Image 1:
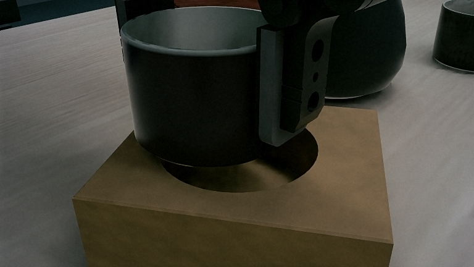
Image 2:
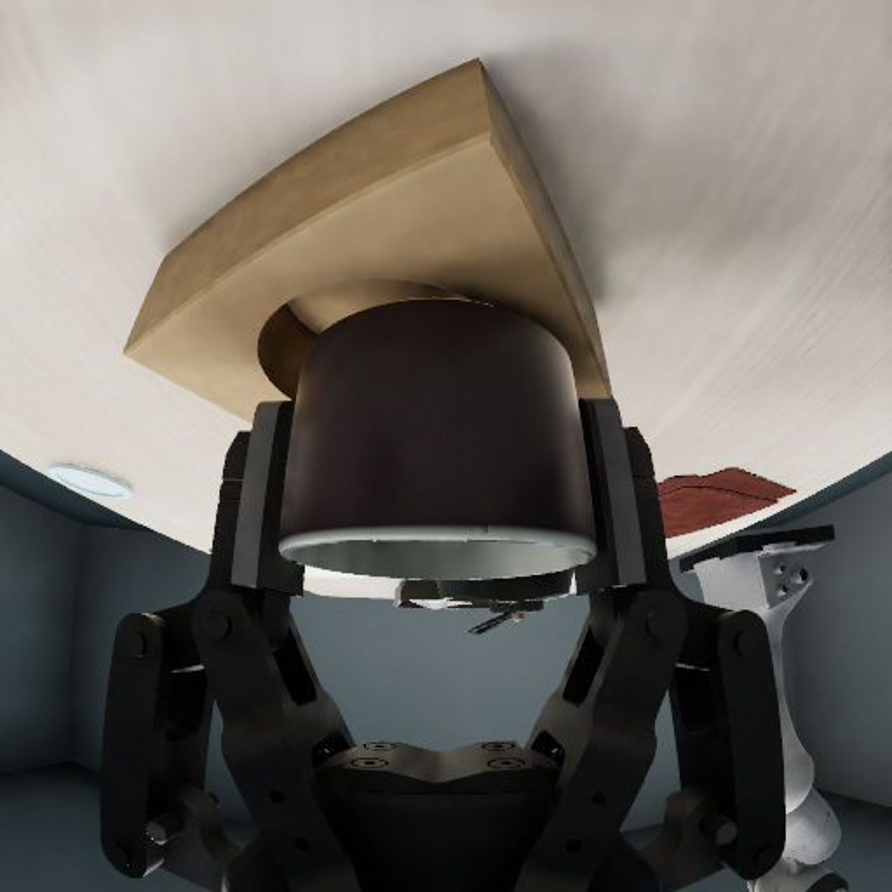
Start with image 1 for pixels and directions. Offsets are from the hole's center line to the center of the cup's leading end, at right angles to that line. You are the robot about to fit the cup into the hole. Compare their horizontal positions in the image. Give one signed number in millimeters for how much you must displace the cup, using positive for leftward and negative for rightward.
-9.7 mm
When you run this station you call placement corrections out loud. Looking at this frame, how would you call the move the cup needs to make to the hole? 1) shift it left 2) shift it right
2
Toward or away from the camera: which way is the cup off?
Away from the camera
